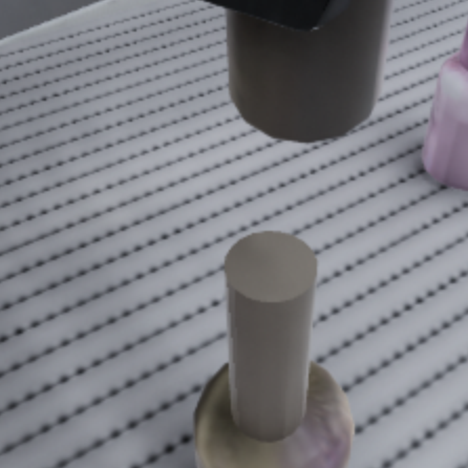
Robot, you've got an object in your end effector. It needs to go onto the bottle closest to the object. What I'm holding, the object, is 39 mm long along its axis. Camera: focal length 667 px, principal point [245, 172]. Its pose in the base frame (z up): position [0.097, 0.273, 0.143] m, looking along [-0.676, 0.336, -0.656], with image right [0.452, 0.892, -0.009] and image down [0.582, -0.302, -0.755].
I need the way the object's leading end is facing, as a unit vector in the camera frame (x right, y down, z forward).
[0.04, 0.62, 0.79]

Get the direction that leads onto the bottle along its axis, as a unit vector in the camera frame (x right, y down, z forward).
[0.01, 0.76, 0.66]

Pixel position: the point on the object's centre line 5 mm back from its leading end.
[306, 53]

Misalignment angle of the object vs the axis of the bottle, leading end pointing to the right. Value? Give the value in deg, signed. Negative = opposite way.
1

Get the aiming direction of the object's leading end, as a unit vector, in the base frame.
[-0.15, 0.11, -0.98]

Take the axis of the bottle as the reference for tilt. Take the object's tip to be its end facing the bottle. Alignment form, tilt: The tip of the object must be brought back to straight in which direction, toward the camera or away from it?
The tip must be brought back 11° toward the camera.

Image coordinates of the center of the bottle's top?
[271, 264]

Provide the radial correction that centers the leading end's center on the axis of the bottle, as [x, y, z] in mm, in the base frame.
[0.1, -3.5, 0.0]

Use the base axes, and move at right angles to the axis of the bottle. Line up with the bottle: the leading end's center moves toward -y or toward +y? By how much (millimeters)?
-y, 3.5 mm

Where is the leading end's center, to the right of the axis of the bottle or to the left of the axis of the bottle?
right

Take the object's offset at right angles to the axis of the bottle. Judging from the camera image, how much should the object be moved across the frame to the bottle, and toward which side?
3.0 mm toward the left

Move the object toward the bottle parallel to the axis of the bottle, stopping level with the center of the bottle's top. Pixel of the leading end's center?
[294, 254]

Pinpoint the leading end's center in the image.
[304, 90]

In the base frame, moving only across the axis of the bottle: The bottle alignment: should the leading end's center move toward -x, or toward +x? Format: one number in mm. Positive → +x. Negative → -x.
0.1

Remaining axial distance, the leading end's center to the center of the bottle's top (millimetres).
25.1 mm

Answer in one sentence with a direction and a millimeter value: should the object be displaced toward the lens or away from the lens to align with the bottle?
It should be displaced 1.9 mm toward the lens.
